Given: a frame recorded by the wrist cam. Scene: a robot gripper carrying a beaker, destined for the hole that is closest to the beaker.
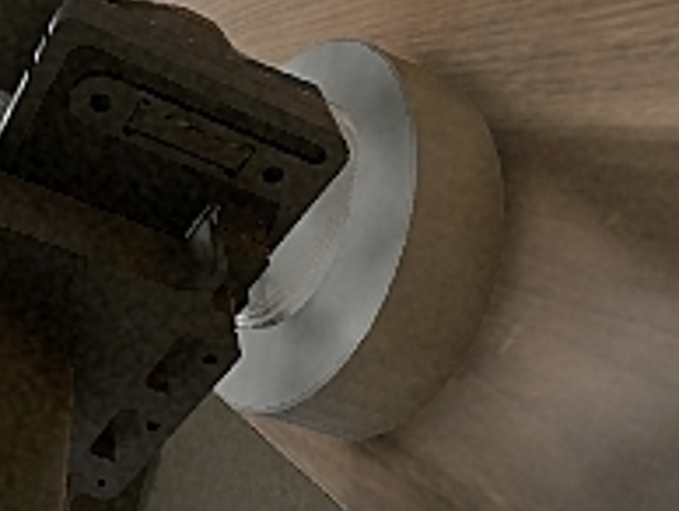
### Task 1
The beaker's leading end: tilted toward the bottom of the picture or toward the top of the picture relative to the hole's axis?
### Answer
down
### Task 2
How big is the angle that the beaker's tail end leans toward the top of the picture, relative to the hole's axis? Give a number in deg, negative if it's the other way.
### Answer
8
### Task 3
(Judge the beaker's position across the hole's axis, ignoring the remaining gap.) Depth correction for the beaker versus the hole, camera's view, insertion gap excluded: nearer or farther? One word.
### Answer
farther
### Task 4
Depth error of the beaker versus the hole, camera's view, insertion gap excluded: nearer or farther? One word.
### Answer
nearer
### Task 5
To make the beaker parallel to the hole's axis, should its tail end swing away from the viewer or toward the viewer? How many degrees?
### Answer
10 degrees toward
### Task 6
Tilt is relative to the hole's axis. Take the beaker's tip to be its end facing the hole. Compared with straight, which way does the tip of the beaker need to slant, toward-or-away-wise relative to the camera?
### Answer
Away from the camera
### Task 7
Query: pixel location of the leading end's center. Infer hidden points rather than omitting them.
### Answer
(291, 217)
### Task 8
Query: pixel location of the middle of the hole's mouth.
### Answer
(277, 208)
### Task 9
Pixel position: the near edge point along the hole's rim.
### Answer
(343, 233)
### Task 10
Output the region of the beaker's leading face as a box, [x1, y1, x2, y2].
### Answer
[230, 116, 362, 329]
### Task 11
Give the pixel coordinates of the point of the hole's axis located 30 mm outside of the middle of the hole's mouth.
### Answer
(196, 177)
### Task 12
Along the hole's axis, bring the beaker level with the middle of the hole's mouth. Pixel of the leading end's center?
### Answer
(312, 226)
